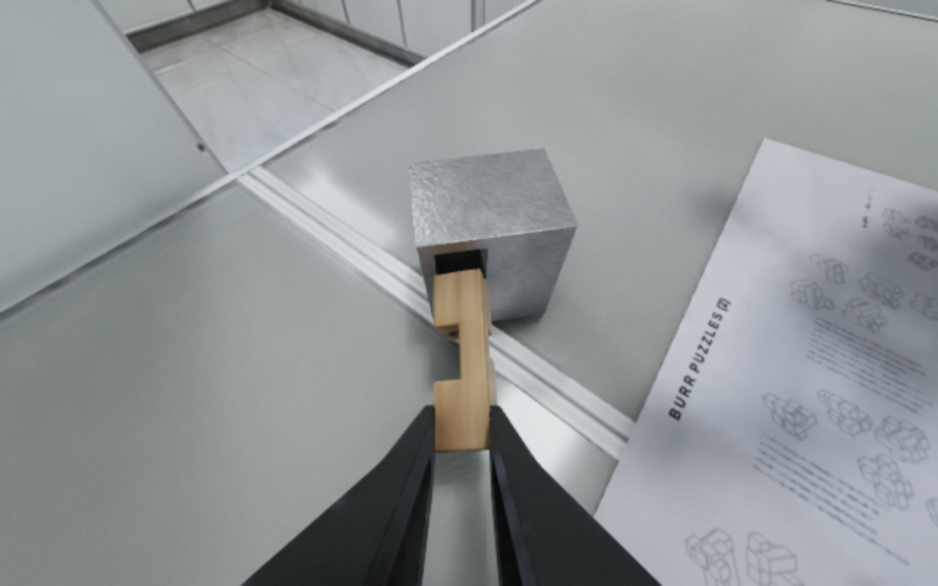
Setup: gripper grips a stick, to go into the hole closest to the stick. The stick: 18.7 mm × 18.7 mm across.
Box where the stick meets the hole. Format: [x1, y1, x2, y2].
[320, 190, 600, 470]
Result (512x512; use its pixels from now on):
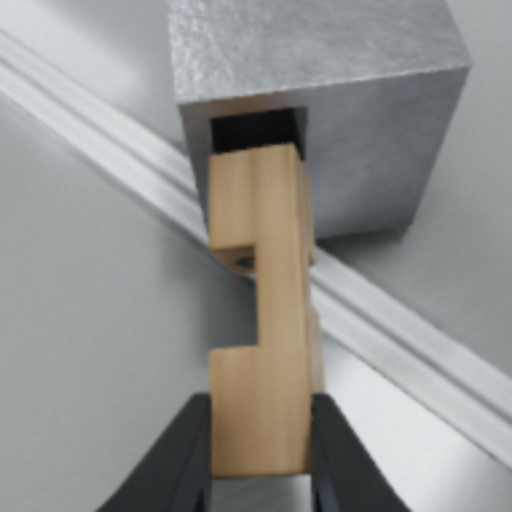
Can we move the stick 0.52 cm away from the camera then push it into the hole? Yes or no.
No. That move goes the wrong way. Tilt the stick's back end 7° right and 6° towards the camera, pivoting on its leading end. Twist it 13° clockwise, as seen from its back end. Shift the stick 0.52 cm towards the camera. Then guide it straight in.
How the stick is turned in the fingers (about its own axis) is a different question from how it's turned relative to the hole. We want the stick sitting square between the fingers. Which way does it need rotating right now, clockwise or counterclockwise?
It needs rotating clockwise, by 13°.
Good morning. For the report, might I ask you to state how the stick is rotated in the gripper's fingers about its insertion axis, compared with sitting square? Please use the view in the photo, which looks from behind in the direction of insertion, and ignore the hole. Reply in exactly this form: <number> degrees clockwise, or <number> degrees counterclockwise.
13 degrees counterclockwise
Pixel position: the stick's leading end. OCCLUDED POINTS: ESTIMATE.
[261, 166]
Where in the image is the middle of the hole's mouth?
[259, 142]
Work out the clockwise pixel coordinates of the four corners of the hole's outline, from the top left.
[206, 118], [308, 105], [305, 162], [216, 174]
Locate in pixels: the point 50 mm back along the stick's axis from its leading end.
[270, 405]
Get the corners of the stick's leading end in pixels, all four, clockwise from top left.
[207, 153], [293, 140], [310, 178], [232, 189]
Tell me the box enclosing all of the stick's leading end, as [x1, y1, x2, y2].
[207, 140, 310, 189]
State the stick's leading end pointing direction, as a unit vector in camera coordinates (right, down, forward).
[-0.04, -0.90, 0.43]
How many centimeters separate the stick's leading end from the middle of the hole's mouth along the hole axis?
0.29 cm
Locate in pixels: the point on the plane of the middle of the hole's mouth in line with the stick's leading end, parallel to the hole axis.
[259, 156]
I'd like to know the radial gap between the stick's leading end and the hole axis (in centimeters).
0.53 cm
